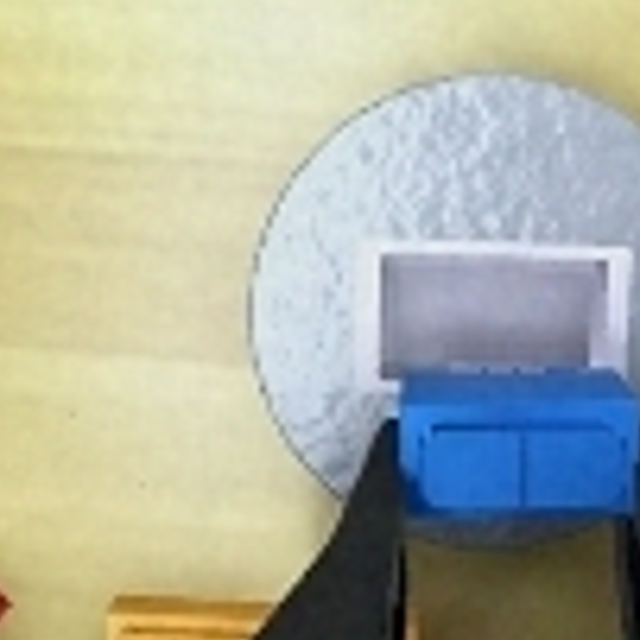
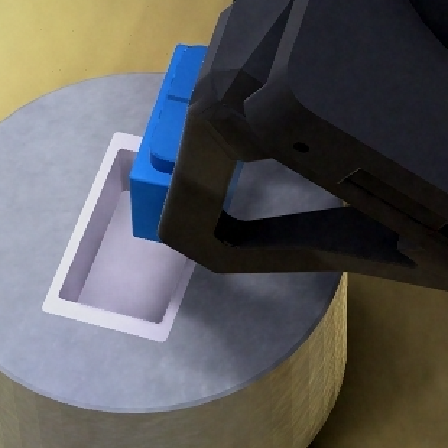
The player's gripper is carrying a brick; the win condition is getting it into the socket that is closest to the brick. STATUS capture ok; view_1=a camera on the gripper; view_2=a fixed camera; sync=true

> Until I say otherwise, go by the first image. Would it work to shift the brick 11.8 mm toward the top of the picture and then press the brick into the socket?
Yes. It's already straight, so go ahead.
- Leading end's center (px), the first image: [510, 422]
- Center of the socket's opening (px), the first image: [493, 319]
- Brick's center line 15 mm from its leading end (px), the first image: [518, 451]
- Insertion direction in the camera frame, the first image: [-0.12, -0.15, 0.98]
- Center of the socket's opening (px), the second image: [139, 234]
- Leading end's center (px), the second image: [195, 178]
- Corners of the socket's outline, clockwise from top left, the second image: [119, 147], [220, 172], [160, 324], [57, 297]
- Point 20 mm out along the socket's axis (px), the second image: [134, 174]
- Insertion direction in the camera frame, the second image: [0.09, 0.60, 0.80]
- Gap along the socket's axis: 21.3 mm
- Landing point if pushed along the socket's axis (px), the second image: [200, 242]
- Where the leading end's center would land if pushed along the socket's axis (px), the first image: [499, 390]
